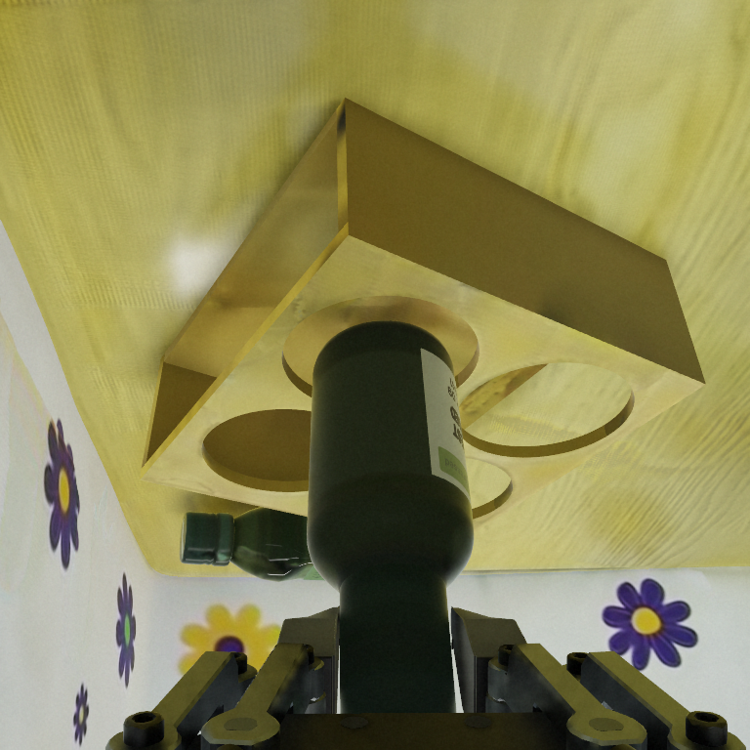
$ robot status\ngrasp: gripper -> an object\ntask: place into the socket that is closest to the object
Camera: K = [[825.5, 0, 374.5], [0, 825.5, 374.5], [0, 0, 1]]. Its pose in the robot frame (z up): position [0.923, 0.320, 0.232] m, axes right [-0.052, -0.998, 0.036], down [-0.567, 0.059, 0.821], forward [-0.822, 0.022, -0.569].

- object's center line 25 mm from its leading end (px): (385, 420)
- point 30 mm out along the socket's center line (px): (384, 433)
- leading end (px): (382, 364)
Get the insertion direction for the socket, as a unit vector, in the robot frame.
[0.00, 0.00, -1.00]
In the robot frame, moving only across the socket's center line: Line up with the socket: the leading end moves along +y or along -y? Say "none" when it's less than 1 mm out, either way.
none
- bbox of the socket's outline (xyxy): [281, 295, 478, 412]
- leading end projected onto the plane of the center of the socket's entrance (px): (381, 347)
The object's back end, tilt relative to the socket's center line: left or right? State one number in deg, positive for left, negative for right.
0.4
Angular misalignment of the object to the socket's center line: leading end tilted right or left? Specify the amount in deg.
0.4° right
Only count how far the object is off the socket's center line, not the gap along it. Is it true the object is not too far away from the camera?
Yes
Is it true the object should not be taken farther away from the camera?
No
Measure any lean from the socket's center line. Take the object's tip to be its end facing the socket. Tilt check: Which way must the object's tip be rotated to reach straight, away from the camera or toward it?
The tip must be rotated 9.2° toward the camera.
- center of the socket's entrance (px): (380, 359)
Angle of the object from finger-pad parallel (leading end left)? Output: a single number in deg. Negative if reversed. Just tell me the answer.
0.8
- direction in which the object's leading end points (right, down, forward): [-0.02, -0.72, 0.69]
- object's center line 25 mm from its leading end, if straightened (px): (386, 428)
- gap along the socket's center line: 7.4 mm
